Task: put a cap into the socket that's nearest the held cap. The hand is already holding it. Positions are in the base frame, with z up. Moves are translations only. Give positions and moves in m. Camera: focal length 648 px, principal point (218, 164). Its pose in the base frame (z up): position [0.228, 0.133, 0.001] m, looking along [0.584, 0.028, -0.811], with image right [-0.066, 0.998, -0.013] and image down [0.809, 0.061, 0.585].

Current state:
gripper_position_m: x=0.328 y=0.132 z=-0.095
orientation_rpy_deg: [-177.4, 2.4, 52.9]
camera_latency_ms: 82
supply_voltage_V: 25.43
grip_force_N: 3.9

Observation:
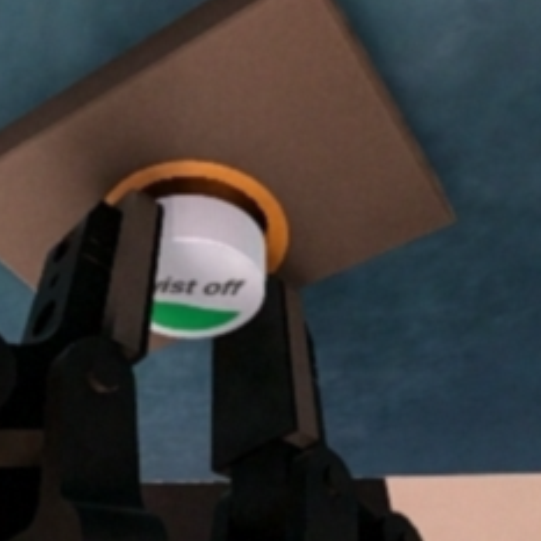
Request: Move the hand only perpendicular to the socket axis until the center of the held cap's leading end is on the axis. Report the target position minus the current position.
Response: x=0.000 y=0.000 z=0.000

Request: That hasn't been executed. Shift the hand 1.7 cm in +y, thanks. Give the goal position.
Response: x=0.328 y=0.149 z=-0.095
